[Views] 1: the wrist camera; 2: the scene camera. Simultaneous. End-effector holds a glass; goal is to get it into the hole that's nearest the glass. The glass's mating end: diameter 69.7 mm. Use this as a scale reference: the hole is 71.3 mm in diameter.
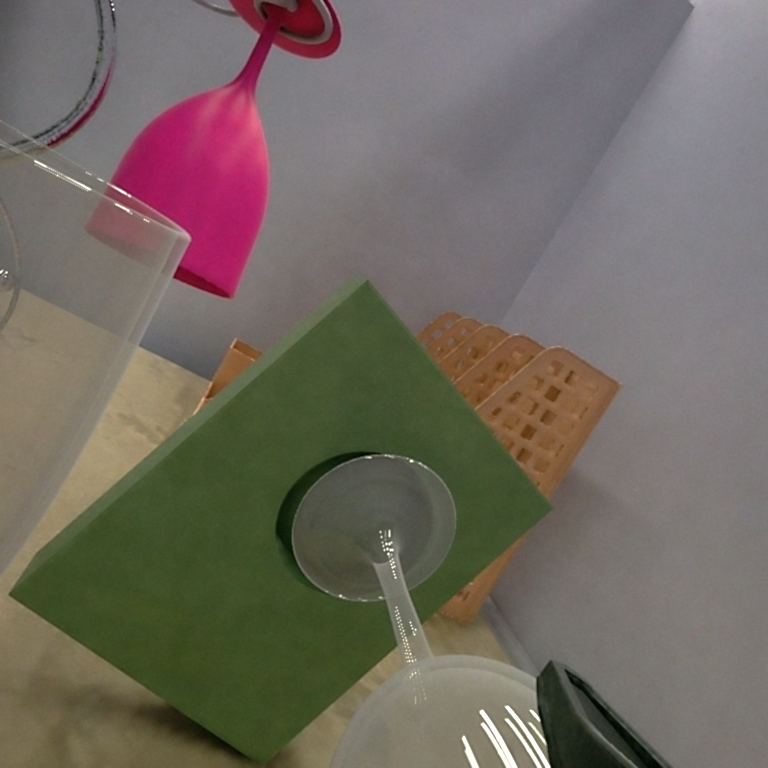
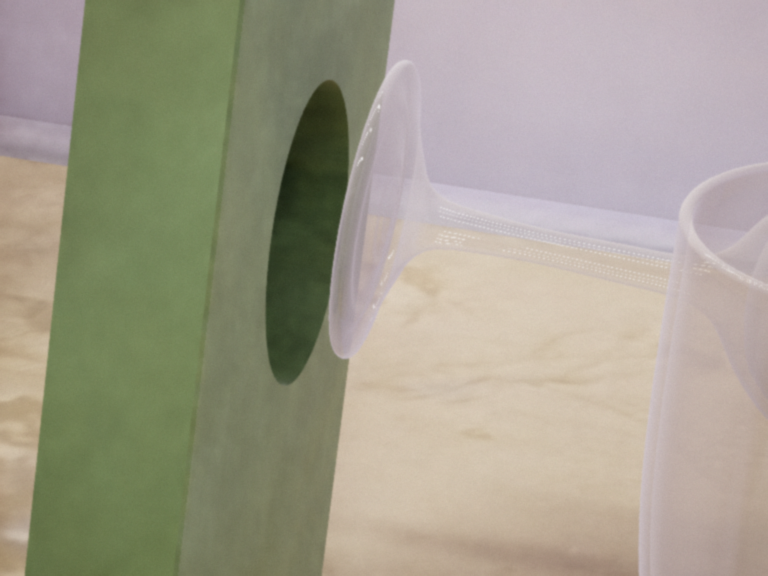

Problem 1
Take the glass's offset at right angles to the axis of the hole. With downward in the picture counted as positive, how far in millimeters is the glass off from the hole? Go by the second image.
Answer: -8 mm
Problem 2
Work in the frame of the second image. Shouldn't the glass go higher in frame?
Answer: No
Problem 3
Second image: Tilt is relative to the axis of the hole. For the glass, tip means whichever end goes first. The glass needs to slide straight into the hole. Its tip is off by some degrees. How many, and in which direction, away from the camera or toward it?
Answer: 2 degrees, toward the camera.
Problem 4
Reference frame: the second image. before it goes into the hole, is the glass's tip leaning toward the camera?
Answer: yes
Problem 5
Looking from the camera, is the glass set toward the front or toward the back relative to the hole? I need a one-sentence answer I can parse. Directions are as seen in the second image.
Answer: It is set toward the front.
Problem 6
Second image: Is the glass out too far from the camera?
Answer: No
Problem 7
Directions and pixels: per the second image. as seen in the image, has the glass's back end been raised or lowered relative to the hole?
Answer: it's been lowered.
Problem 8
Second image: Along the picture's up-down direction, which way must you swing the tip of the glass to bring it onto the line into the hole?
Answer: Downward
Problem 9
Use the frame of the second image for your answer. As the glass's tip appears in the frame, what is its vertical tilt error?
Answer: Tip tilted up
